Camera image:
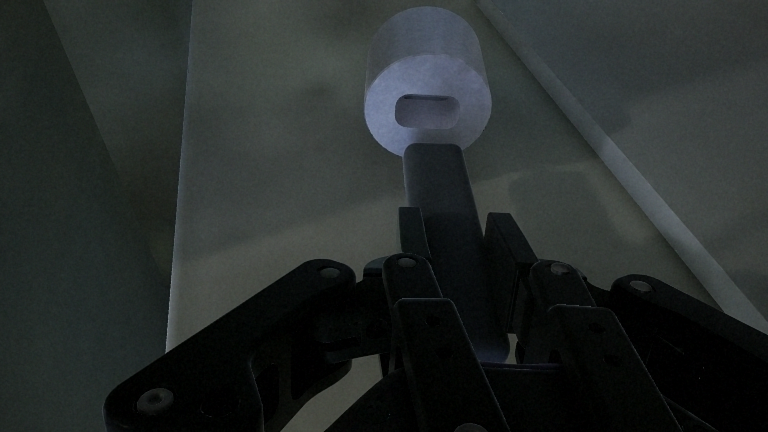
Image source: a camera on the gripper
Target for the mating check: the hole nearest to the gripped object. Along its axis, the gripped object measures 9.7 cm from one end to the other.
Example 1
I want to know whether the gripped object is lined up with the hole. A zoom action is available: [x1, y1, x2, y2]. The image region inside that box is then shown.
[250, 30, 580, 360]
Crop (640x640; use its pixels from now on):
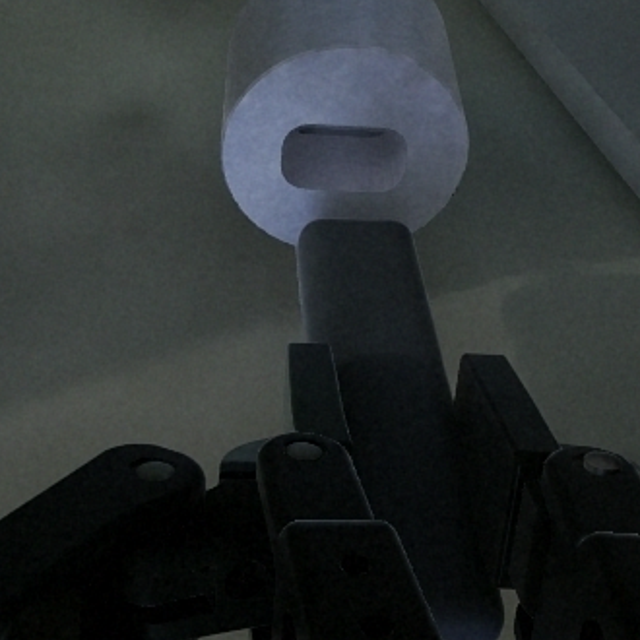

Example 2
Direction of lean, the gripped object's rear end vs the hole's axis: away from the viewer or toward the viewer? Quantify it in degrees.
toward, 1°

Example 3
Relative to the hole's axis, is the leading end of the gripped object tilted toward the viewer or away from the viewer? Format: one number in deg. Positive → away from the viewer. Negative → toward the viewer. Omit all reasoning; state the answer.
1

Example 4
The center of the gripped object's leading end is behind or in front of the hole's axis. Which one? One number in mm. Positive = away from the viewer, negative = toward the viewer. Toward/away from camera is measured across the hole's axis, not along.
12

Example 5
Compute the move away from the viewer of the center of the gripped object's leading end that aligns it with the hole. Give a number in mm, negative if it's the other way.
-12

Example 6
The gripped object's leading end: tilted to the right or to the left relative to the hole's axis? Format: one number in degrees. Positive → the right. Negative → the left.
-4

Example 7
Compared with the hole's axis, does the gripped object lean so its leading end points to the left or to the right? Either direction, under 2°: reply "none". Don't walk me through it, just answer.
left
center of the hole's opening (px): [343, 159]
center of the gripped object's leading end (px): [352, 236]
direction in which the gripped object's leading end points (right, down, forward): [-0.04, -0.70, 0.71]
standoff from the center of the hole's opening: 10 mm
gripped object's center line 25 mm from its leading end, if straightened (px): [358, 318]
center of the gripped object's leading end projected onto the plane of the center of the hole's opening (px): [350, 205]
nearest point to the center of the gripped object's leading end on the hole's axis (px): [345, 189]
